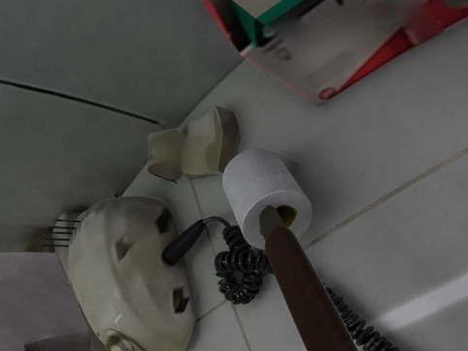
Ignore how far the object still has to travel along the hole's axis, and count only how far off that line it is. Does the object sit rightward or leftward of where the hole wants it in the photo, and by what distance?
Leftward, 4 mm

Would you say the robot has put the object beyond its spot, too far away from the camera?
No

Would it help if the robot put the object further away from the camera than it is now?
Yes

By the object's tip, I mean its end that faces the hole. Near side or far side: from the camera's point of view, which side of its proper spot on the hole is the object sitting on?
Near side
